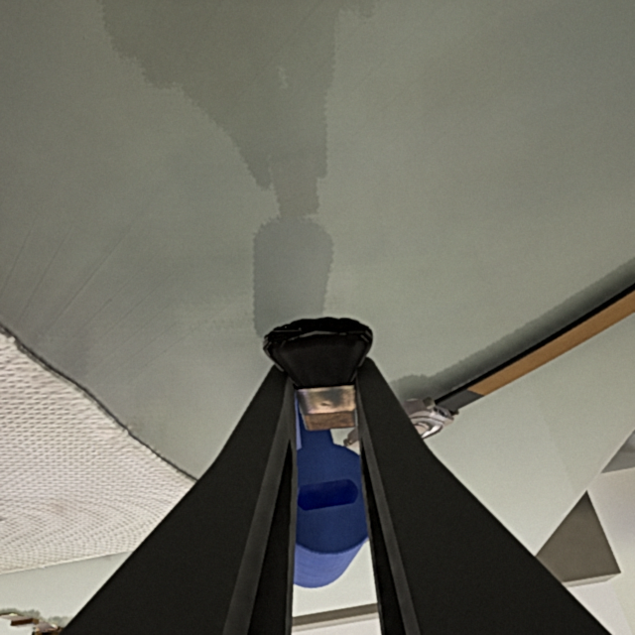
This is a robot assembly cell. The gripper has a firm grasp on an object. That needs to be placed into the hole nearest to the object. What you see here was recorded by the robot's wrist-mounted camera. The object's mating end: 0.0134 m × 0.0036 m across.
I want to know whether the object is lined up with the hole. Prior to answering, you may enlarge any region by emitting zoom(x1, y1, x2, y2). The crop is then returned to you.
zoom(170, 270, 480, 580)
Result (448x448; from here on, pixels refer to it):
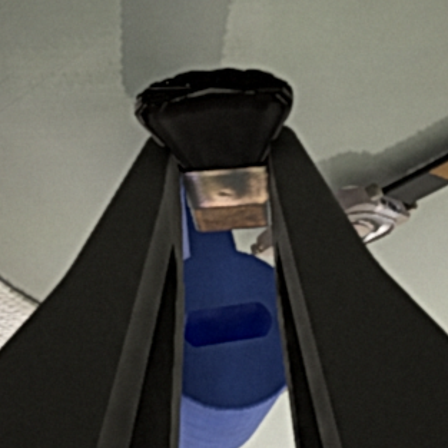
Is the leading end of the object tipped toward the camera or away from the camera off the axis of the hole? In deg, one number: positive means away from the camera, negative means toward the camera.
4
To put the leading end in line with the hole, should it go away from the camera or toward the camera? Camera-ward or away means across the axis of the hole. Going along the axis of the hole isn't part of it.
Toward
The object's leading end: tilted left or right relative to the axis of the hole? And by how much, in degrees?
Right, 10°
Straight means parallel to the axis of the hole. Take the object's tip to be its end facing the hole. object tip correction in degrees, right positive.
-10
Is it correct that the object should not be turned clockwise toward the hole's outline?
Yes
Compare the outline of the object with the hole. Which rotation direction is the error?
Clockwise
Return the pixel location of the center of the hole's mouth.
(227, 323)
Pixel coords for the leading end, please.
(233, 222)
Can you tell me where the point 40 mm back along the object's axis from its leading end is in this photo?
(210, 83)
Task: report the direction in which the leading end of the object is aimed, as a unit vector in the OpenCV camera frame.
[0.09, 0.57, 0.82]
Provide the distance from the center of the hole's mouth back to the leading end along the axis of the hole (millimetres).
23 mm
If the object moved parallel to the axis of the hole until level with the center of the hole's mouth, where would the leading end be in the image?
(219, 274)
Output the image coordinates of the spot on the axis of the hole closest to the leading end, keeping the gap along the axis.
(243, 277)
